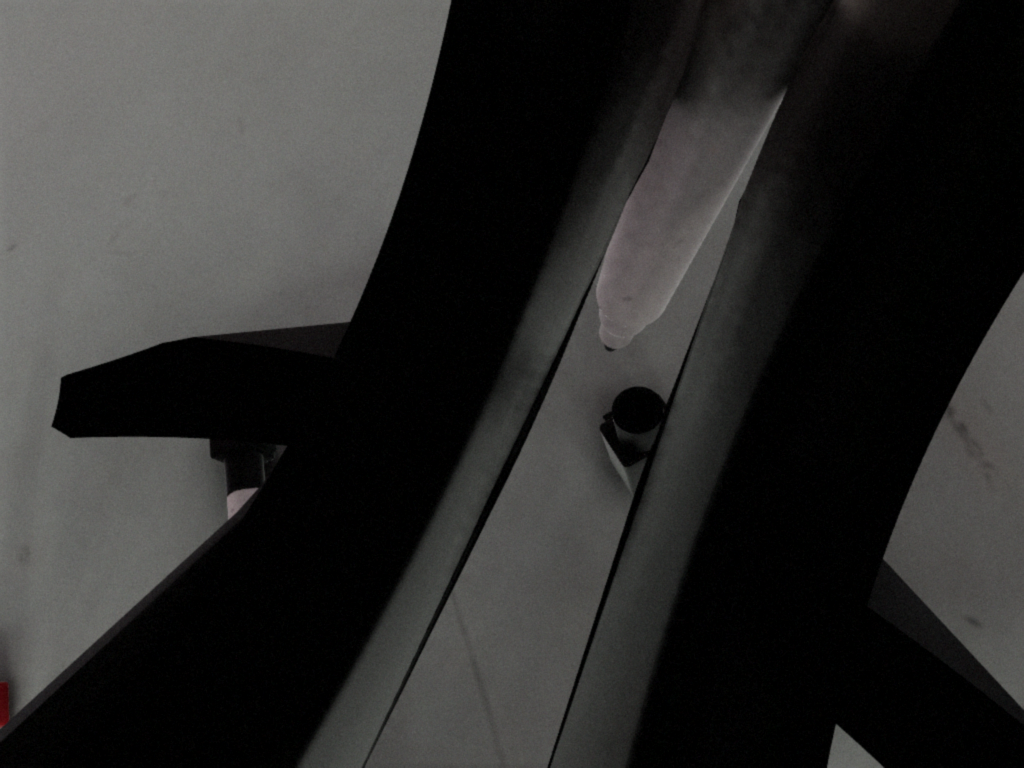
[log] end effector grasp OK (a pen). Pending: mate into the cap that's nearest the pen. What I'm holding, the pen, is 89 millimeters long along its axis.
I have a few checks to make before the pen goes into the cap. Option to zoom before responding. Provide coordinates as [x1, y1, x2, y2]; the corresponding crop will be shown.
[460, 200, 720, 460]
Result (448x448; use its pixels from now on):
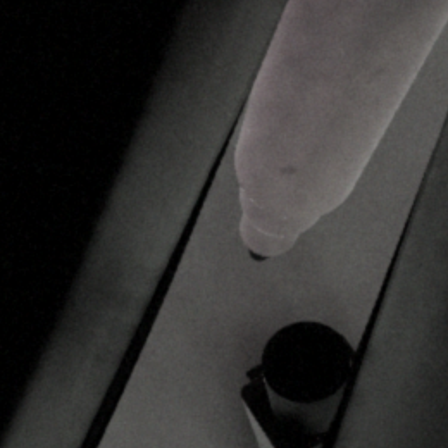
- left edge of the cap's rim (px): [269, 368]
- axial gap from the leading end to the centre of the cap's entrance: 18.0 mm
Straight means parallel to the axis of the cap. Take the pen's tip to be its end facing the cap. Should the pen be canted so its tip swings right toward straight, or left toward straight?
Right
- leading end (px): [258, 252]
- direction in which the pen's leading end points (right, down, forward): [0.00, 0.31, 0.95]
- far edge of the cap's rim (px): [298, 328]
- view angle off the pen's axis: 23°
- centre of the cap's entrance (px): [305, 360]
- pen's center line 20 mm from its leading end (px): [300, 152]
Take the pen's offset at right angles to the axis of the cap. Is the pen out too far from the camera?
Yes
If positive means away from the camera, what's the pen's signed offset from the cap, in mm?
+3.9 mm
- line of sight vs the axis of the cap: 22°
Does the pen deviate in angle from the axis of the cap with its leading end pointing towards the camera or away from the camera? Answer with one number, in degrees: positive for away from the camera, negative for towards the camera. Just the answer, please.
9
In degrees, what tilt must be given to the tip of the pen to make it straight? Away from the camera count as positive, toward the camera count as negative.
-9°
